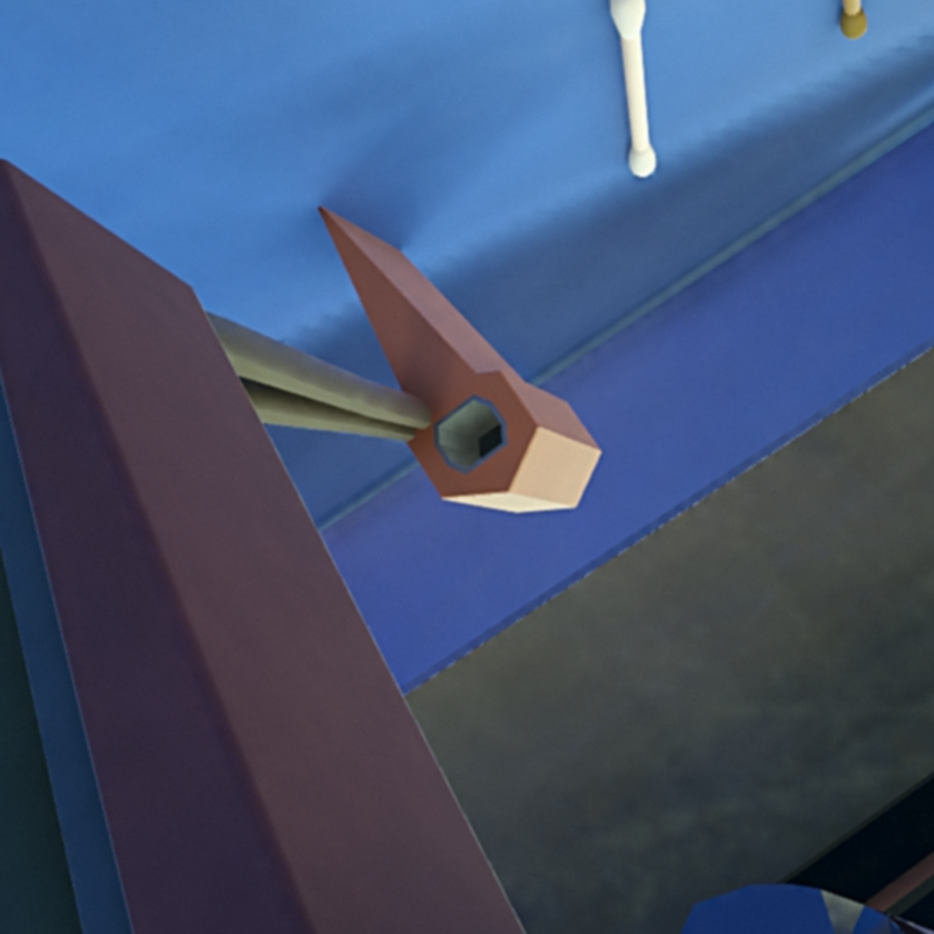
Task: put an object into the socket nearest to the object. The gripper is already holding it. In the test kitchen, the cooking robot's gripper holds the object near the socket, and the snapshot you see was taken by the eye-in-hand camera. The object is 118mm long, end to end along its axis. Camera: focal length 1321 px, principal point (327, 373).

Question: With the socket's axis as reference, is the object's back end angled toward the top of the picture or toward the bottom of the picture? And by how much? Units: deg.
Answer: down, 1 degree

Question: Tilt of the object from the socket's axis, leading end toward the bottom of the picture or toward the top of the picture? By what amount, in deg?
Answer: up, 1 degree

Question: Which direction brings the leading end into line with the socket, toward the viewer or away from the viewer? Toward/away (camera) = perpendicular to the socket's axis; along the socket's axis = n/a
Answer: toward

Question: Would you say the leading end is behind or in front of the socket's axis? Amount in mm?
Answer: behind, 8.2 mm

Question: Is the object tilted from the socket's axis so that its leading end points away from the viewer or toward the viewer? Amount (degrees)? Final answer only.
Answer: away, 1 degree

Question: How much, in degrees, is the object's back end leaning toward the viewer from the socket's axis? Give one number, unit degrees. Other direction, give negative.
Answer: 1

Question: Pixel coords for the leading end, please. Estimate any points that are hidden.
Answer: (410, 418)

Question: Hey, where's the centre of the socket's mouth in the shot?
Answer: (470, 434)

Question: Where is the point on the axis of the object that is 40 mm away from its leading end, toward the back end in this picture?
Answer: (275, 385)

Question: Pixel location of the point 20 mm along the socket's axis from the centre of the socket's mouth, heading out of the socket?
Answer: (415, 416)

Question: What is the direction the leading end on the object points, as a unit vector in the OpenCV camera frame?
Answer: [0.42, 0.12, 0.90]

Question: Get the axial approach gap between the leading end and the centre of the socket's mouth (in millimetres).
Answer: 1.6 mm

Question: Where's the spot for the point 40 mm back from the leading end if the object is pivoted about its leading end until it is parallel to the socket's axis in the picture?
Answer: (274, 375)

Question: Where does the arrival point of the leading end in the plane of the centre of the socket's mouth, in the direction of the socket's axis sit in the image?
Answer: (414, 419)
